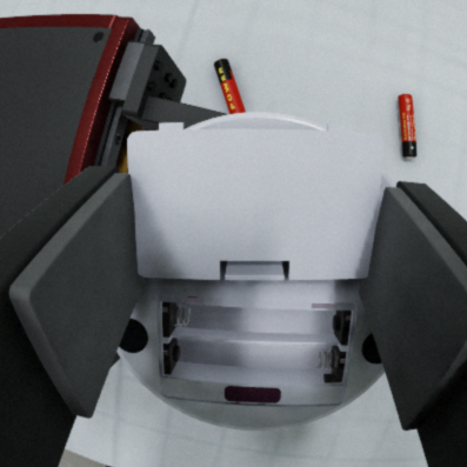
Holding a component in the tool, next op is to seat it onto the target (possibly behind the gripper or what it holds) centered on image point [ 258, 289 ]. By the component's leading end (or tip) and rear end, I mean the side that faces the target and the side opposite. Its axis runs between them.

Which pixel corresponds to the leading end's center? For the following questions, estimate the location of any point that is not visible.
(254, 254)

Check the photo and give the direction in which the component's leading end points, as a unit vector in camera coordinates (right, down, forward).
[-0.01, -0.25, 0.97]

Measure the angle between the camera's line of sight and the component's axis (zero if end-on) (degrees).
21 degrees

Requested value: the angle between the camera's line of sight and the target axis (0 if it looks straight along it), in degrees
14 degrees

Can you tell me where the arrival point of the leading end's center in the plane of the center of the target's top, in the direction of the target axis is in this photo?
(254, 251)

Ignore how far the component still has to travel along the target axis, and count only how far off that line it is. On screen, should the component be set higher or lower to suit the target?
lower

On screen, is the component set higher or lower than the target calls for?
higher

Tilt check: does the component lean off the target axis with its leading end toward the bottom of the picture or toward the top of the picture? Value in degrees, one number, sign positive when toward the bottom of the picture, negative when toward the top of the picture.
-12

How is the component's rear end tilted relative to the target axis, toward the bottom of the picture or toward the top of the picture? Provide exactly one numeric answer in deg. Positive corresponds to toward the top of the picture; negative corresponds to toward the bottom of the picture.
-12

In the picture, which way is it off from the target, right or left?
left

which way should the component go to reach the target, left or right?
right
